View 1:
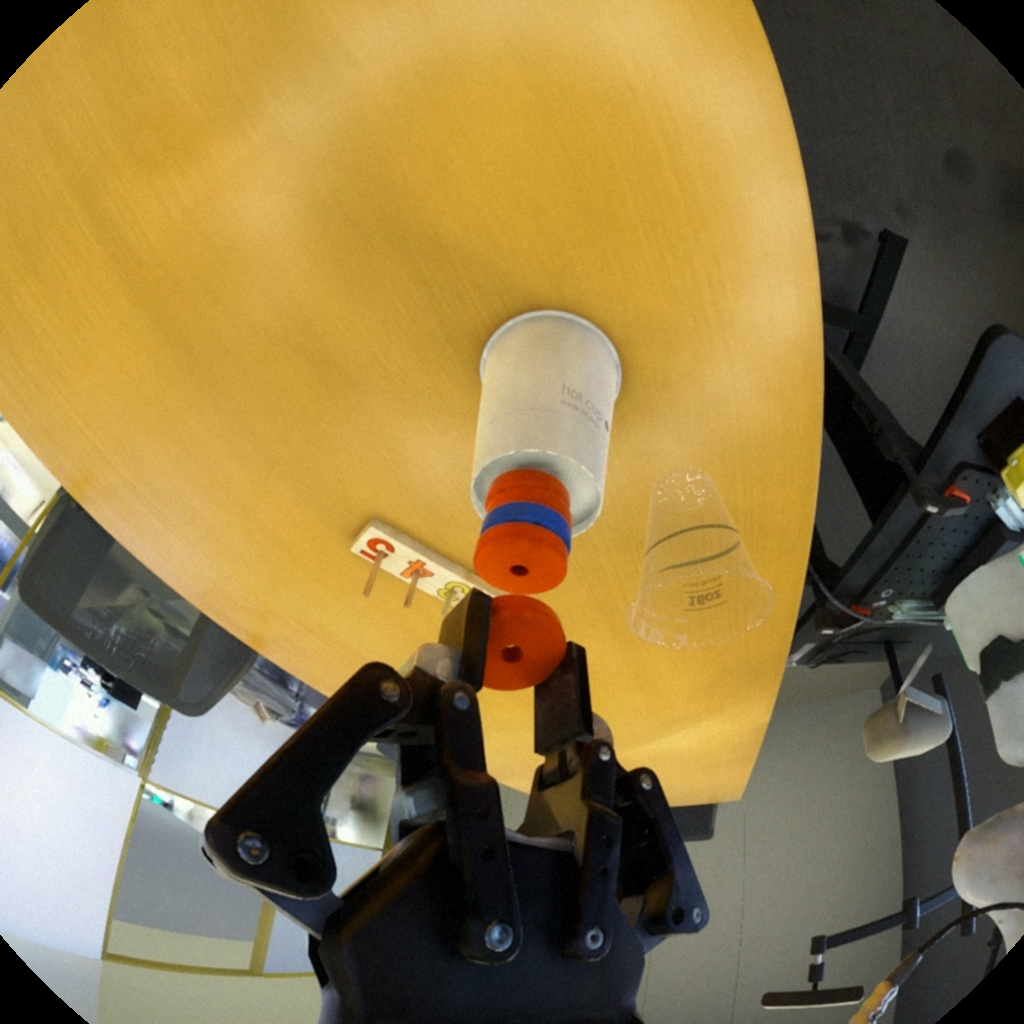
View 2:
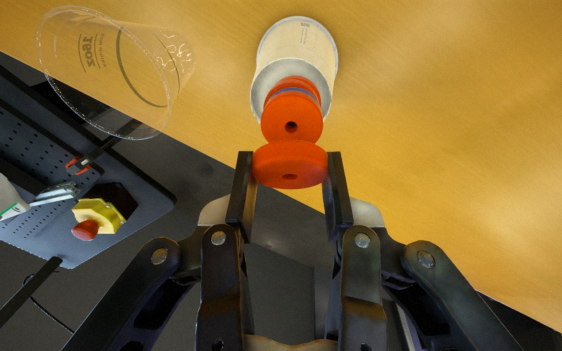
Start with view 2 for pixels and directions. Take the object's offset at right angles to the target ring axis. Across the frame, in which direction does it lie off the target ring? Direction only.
right
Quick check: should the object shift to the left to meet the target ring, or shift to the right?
It should shift to the left.
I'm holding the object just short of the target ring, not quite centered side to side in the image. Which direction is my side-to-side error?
Rightward.
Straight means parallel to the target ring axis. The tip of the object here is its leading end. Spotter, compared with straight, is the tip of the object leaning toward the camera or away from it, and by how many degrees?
Toward the camera, 27°
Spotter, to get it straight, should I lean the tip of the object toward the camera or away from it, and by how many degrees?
Away from the camera, 27°
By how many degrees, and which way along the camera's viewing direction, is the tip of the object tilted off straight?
27° toward the camera
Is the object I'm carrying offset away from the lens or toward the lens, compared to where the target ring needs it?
It's offset away from the lens.
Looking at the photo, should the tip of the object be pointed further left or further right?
It should be pointed further right.
